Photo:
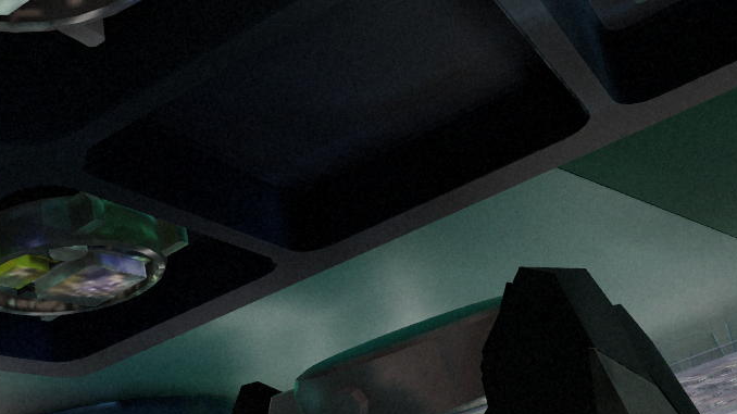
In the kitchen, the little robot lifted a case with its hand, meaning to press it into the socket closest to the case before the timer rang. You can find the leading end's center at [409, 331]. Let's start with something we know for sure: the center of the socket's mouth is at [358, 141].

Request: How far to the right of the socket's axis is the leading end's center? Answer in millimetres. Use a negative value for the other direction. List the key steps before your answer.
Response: Leading end at [409, 331], socket at [358, 141]
Gap along the axis ≈ 32.1 mm
Pushed straight in, it lands at [357, 141]
Its miss has a component of 0.3 px to the left
Scale that way ≈ 6.34 px/mm
Offset = 0.3 / 6.34 = 0.0 mm
Answer: 0.0
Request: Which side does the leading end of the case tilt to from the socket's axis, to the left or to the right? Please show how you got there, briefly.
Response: Leading end at [409, 331]
10 mm back along its center line: [433, 397]
If it were straight, that would be at [427, 398]
The difference has a component of 6.4 px to the right
At about 7.05 px/mm, that's 6.4 / 7.05 = 0.9 mm
Its back end leans asin(0.9 / 10) = 5° that way, so its leading end points to the left
Answer: left
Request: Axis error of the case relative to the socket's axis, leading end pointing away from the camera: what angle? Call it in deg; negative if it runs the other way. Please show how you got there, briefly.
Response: If it were straight, the case would be seen about 75° from end-on
It's seen about 94° from end-on
Its back end leans 94 - 75 = 19° further from the camera, so its leading end points nearer to the camera
Answer: -19
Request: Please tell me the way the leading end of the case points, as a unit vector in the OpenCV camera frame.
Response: [-0.34, -0.94, 0.06]
